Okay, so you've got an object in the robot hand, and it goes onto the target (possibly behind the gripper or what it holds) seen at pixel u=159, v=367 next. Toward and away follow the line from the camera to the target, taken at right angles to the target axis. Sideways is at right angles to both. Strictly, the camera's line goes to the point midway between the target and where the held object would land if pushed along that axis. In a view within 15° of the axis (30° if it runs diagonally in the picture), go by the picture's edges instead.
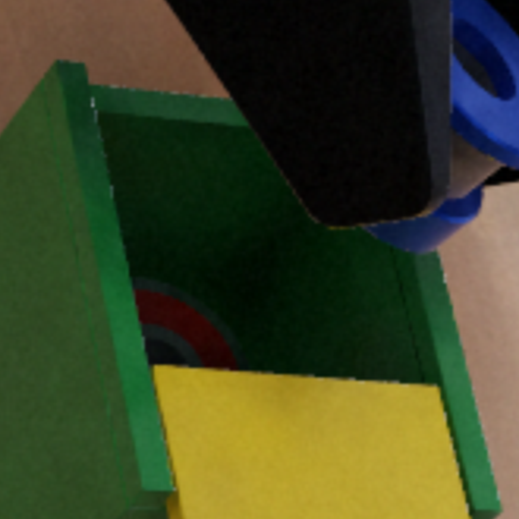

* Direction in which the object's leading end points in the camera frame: [-0.71, 0.58, 0.39]
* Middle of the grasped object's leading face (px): (359, 156)
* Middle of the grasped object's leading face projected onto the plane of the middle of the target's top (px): (193, 354)
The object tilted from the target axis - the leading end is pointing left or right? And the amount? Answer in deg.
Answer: Left, 10.0°
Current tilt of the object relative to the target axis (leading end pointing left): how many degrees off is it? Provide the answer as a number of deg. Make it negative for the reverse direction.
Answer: 10.0
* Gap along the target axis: 3.22 cm
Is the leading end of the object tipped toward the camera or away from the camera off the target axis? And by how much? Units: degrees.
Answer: Toward, 21.0°
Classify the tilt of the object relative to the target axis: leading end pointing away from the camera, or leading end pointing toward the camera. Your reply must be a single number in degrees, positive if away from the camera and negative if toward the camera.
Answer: -21.0
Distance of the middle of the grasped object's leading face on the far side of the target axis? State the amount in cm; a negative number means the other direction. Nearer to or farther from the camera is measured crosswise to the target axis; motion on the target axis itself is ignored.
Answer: 0.38
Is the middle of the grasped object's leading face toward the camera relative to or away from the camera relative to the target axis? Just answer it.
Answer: Away
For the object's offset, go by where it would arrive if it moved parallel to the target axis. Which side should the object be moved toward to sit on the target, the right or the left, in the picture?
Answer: left
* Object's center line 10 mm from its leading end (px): (445, 87)
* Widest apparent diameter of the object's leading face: 239 px
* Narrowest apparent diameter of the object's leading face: 97 px
